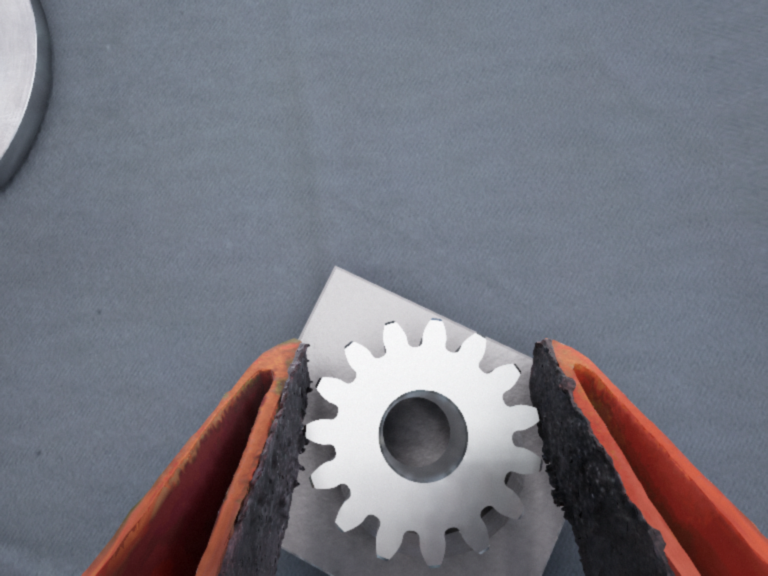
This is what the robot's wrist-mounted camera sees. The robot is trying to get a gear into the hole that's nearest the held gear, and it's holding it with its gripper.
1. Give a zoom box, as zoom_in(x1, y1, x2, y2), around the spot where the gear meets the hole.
zoom_in(190, 166, 600, 576)
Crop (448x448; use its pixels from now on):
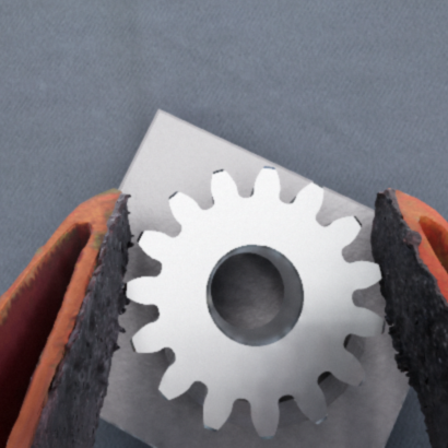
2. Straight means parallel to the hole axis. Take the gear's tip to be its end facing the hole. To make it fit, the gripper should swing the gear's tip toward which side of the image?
Right
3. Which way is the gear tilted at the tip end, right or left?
Left
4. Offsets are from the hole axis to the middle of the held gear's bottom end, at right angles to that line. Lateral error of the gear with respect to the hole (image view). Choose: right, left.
Left
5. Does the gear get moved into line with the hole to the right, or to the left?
right
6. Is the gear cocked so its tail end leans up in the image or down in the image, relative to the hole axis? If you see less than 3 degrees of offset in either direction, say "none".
Up
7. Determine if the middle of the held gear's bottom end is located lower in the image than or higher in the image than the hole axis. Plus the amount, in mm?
Higher, 7 mm
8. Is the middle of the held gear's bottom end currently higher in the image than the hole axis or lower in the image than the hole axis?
Higher
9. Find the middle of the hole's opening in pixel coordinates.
(262, 319)
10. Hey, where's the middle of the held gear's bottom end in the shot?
(247, 290)
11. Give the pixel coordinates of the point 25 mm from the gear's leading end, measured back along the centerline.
(254, 294)
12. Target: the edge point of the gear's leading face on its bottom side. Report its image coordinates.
(248, 402)
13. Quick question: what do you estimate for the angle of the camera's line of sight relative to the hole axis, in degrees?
10 degrees
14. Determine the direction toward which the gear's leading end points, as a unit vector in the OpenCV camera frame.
[0.01, 0.25, 0.97]
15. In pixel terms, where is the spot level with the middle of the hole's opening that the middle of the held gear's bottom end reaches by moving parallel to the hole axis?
(247, 286)
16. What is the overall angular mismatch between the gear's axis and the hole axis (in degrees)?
7 degrees
